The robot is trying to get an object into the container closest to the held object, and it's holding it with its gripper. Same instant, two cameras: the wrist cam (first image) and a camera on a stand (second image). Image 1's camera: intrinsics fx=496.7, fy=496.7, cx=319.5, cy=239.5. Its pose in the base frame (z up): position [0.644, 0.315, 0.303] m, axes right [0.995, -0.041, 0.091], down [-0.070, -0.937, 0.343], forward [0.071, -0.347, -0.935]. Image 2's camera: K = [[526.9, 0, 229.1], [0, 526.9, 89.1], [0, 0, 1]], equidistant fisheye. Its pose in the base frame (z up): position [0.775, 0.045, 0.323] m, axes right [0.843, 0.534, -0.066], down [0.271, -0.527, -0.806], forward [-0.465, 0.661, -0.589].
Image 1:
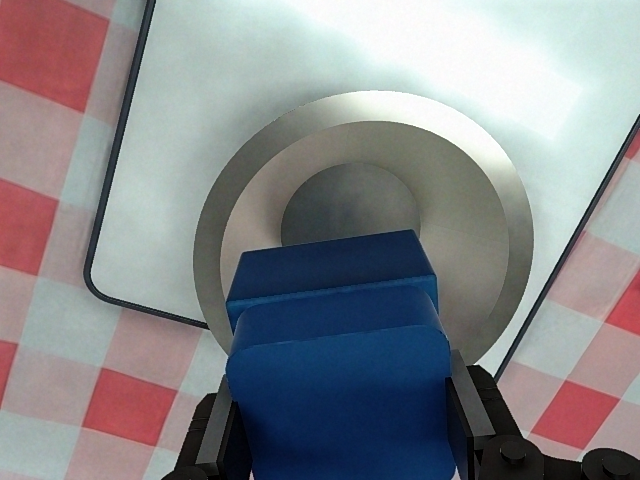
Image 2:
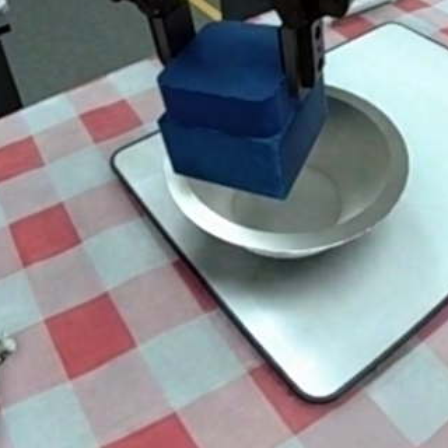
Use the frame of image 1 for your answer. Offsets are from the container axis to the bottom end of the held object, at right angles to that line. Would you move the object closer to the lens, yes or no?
Yes
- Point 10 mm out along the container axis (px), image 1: (372, 279)
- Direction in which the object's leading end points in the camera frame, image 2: [0.17, 0.80, 0.58]
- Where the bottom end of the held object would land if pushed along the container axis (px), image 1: (335, 302)
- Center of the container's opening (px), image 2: (286, 151)
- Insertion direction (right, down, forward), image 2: [0.07, 0.81, 0.59]
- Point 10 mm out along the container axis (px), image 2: (286, 137)
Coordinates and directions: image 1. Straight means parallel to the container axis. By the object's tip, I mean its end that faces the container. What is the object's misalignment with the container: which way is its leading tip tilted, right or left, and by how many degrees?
Right, 5.5 degrees
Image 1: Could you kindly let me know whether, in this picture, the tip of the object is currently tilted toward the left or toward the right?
The tip is tilted toward the right.
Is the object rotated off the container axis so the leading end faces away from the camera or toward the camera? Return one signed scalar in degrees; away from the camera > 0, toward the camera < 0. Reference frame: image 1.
-1.6
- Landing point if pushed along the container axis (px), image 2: (253, 158)
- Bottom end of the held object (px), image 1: (338, 313)
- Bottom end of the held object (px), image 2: (252, 146)
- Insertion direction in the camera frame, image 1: [-0.09, -0.34, 0.94]
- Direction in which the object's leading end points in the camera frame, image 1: [-0.01, -0.40, 0.92]
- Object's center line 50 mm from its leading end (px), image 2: (238, 69)
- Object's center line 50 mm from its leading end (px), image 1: (345, 403)
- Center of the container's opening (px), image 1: (367, 269)
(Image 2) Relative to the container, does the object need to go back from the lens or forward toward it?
Back from the lens, 5.3 mm.
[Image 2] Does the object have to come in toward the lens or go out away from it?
out
